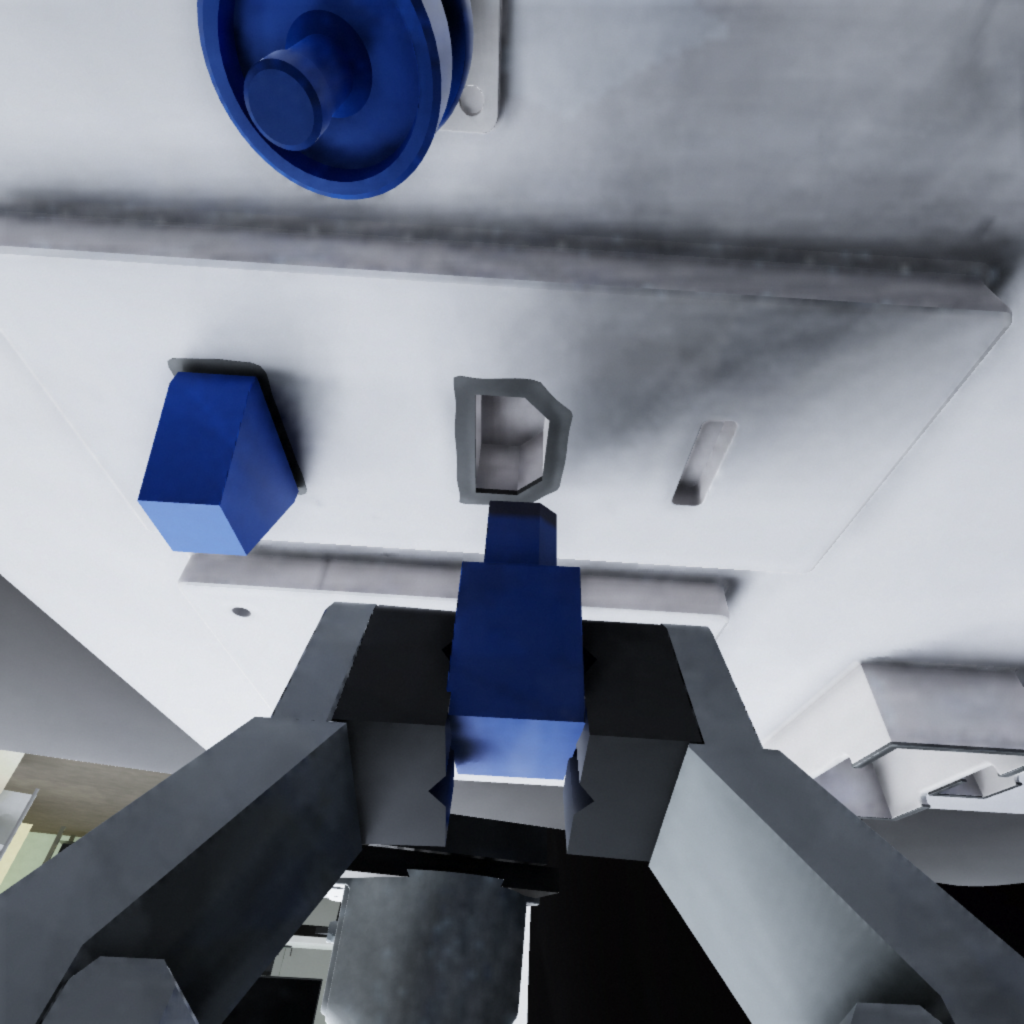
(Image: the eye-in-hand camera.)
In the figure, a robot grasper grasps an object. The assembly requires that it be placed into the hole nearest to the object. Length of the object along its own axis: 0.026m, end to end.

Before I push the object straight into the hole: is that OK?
Not yet. Swing the object's rear end 2° towards the camera, pivoting on its leading end. Shift the object 2 mm left and 4 mm towards the camera. Then guide it straight in.
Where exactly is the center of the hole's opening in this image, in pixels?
(510, 450)
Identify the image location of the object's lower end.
(521, 542)
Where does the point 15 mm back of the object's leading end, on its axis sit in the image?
(516, 650)
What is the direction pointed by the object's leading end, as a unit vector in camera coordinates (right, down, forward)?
[0.05, -0.78, 0.62]
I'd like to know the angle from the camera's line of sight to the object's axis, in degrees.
55°
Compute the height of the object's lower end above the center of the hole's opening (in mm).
13 mm
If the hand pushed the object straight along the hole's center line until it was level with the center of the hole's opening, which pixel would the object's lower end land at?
(524, 471)
